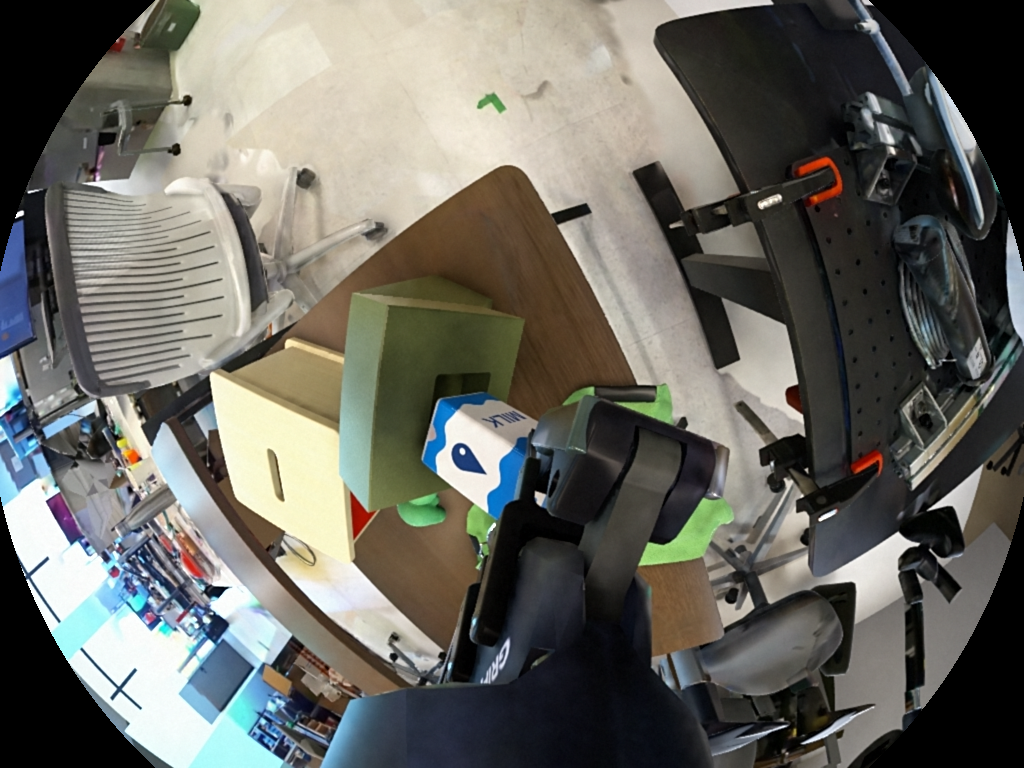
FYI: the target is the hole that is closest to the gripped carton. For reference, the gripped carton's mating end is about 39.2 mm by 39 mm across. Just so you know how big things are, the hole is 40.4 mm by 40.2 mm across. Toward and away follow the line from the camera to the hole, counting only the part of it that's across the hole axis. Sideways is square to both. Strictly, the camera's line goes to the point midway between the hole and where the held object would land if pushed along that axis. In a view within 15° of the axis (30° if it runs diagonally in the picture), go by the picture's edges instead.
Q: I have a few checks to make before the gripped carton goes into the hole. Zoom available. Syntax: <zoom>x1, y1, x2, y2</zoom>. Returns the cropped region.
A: <zoom>370, 330, 560, 520</zoom>
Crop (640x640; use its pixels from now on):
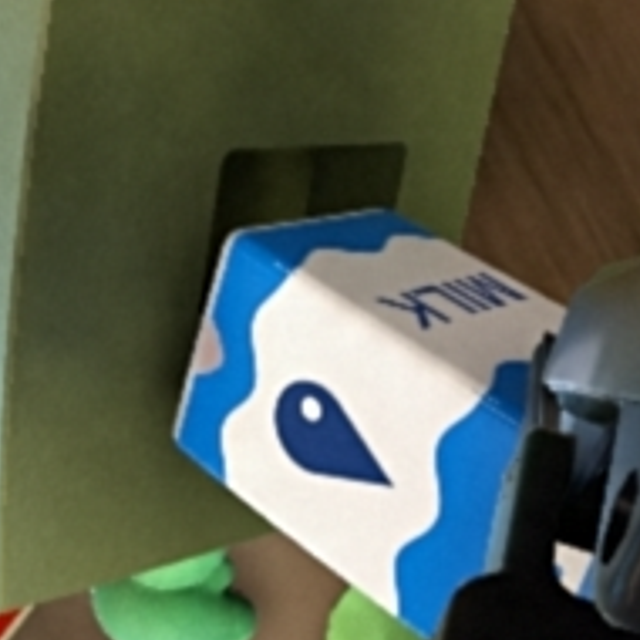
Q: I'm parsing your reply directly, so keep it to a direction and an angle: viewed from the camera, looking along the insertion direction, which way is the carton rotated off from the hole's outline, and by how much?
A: clockwise 2°
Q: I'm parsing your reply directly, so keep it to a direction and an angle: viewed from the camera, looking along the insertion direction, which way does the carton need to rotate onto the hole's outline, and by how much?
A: counterclockwise 2°
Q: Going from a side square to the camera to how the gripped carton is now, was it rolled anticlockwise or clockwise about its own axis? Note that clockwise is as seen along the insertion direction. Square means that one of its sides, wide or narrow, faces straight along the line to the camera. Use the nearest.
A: anticlockwise
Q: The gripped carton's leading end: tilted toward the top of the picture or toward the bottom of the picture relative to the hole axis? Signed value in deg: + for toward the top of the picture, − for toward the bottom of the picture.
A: 1
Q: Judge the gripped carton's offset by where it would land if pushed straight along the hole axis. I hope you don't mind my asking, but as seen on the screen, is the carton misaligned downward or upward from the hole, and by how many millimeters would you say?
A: Downward, 10.8 mm
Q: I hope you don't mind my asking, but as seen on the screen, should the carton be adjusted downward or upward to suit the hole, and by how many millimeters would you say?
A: Upward, 10.8 mm
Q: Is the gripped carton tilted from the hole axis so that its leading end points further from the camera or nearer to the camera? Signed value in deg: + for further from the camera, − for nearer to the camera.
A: -10
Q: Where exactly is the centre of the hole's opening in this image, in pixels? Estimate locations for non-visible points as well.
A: x=301, y=260
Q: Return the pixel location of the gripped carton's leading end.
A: x=273, y=319
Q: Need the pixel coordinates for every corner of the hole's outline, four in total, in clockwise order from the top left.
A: x=223, y=150, x=409, y=141, x=367, y=350, x=187, y=386
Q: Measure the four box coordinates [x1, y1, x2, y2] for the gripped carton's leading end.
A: [165, 205, 376, 441]
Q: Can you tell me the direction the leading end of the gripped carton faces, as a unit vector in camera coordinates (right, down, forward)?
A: [-0.78, -0.41, 0.47]
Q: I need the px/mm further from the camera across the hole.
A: 4.1
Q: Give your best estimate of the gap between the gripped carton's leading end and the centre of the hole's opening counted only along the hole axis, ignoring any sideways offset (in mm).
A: 4.5
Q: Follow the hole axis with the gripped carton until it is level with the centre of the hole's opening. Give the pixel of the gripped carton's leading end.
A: x=257, y=308
